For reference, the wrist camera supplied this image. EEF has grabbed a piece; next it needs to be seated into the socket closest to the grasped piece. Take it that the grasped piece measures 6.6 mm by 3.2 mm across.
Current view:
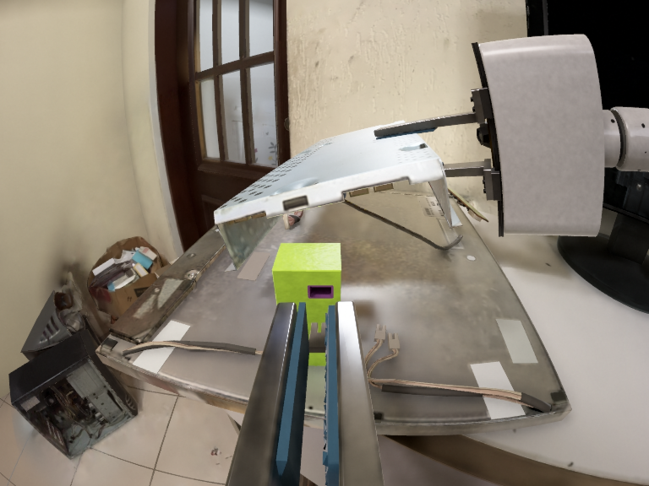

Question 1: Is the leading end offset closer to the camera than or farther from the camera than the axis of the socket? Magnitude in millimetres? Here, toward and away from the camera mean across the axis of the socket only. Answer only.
2 mm closer
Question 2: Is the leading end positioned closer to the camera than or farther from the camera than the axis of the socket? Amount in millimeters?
2 mm closer
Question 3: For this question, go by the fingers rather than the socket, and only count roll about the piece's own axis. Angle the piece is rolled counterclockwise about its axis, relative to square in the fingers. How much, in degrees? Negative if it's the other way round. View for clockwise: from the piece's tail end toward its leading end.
0
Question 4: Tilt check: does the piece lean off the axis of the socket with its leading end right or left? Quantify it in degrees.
1° right
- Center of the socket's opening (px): (320, 292)
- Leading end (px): (319, 325)
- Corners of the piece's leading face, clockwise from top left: (311, 322), (328, 322), (328, 328), (311, 328)
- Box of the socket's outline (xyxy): [309, 286, 331, 297]
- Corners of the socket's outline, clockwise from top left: (309, 286), (331, 286), (331, 297), (310, 297)
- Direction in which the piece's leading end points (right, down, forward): [0.04, -0.43, 0.90]
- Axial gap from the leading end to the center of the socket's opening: 24 mm
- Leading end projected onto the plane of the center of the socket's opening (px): (322, 288)
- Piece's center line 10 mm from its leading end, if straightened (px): (318, 344)
